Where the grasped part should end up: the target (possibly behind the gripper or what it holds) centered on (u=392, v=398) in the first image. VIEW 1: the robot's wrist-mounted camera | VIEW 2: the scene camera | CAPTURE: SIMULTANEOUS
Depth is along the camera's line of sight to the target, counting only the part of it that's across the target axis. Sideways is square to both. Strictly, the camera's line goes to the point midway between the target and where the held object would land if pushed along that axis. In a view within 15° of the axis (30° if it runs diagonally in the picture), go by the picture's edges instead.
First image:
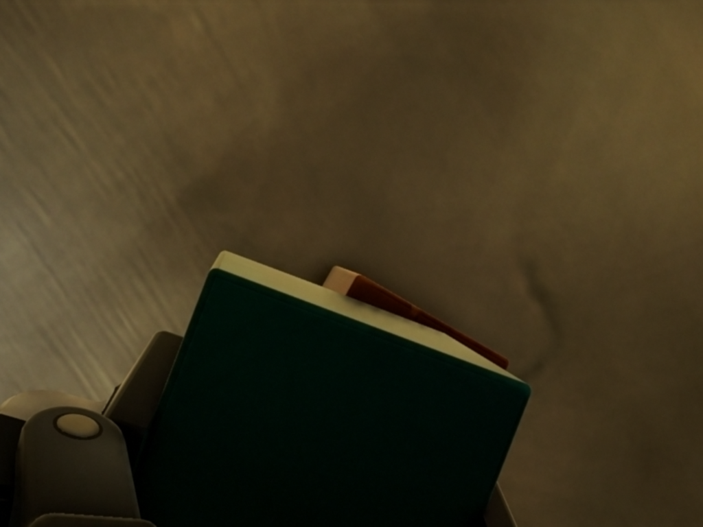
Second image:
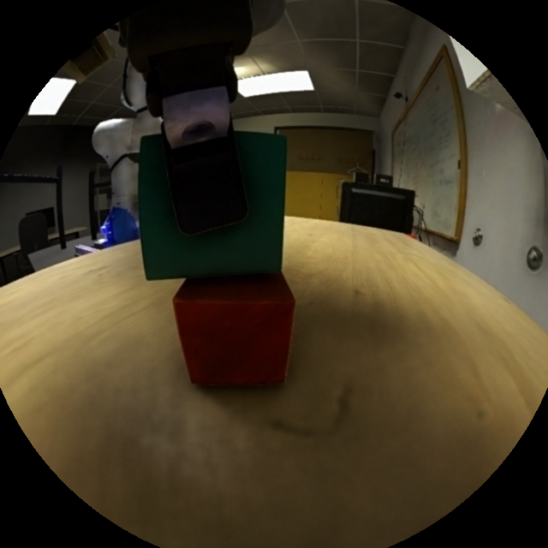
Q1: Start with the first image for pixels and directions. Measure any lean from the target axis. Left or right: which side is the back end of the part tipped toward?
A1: Left
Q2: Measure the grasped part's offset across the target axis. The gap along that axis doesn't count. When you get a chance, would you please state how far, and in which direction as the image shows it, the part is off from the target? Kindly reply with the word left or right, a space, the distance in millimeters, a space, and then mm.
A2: left 18 mm
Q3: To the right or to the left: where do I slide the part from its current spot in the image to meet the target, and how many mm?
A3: To the right, 18 mm
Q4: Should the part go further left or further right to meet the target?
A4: right
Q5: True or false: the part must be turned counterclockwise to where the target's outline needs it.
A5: False
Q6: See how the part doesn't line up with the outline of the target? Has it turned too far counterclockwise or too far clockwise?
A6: counterclockwise
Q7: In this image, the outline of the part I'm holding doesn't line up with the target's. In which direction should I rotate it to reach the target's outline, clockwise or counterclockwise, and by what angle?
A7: Clockwise, 9°.
